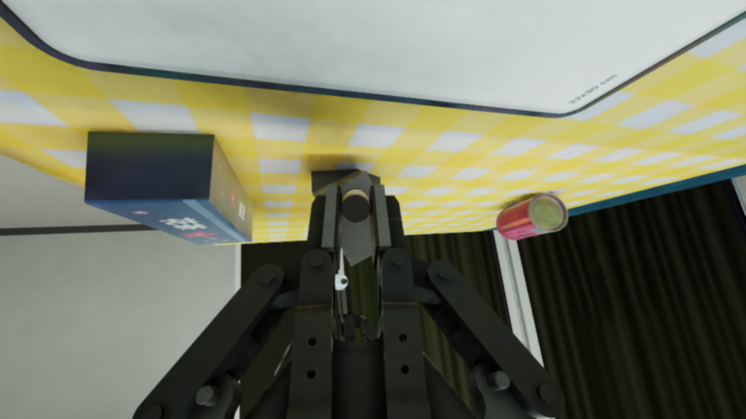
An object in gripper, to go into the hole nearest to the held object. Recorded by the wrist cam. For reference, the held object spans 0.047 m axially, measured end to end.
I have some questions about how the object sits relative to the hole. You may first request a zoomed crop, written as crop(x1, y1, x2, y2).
crop(310, 150, 420, 260)
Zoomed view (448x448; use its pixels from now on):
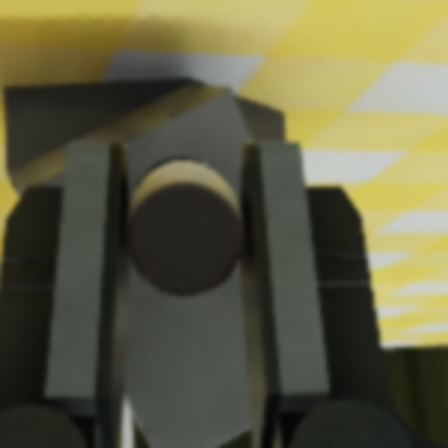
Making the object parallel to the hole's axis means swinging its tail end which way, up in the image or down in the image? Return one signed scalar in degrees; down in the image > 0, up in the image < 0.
3.5
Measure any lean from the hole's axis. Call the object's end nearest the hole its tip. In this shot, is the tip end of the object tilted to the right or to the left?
It's tilted to the right.
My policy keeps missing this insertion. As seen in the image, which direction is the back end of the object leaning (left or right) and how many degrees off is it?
Left, 12.1 degrees
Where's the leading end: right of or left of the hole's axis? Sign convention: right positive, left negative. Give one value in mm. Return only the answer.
-3
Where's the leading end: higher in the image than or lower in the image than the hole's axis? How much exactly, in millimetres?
Higher, 1 mm
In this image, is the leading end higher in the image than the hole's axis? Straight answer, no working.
Yes
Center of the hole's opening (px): x=181, y=205
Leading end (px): x=183, y=210
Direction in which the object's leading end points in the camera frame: [-0.06, -0.09, 0.99]
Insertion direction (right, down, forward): [-0.27, -0.15, 0.95]
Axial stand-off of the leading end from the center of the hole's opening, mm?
Hard to tell from nearly end-on: roughly 4 to 25 mm. A side view would help.
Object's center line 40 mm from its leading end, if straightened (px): x=253, y=251
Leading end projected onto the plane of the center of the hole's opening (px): x=162, y=198
